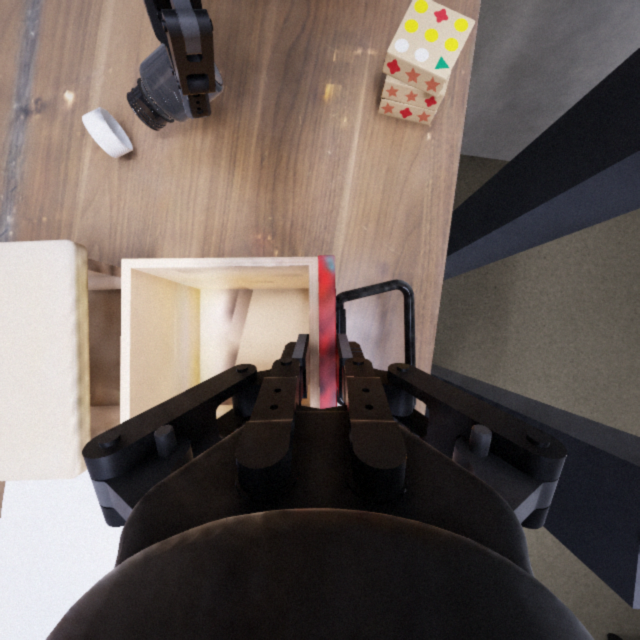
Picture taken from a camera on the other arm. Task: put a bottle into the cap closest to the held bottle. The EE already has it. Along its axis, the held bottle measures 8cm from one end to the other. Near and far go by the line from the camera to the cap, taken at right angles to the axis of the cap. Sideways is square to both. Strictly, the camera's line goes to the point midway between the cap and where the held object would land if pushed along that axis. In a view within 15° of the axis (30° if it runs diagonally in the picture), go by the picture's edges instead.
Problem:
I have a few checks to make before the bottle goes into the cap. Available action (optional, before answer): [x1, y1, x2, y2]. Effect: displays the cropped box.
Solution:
[60, 60, 190, 190]
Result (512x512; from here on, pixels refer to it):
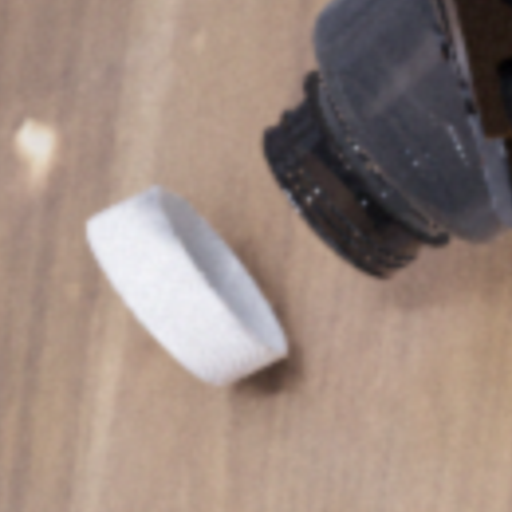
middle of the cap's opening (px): (225, 274)
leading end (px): (330, 207)
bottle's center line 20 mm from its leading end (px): (387, 157)
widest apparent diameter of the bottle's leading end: 193 px
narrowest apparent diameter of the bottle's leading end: 59 px
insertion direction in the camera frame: [-0.90, 0.44, 0.01]
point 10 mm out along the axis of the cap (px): (261, 256)
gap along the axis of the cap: 32 mm
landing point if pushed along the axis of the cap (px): (213, 265)
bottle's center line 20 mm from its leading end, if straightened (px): (403, 171)

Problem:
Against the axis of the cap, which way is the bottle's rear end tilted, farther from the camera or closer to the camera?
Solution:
closer

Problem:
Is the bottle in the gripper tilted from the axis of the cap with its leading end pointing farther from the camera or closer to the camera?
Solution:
farther

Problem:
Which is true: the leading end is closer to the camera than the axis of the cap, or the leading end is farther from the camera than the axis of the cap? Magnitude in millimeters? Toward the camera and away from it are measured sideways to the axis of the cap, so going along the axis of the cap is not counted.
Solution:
Can't tell exactly from this view: somewhere between 17 mm closer and 2 mm closer. A closer look or another angle would help.

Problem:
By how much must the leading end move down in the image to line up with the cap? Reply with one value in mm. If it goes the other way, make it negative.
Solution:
2
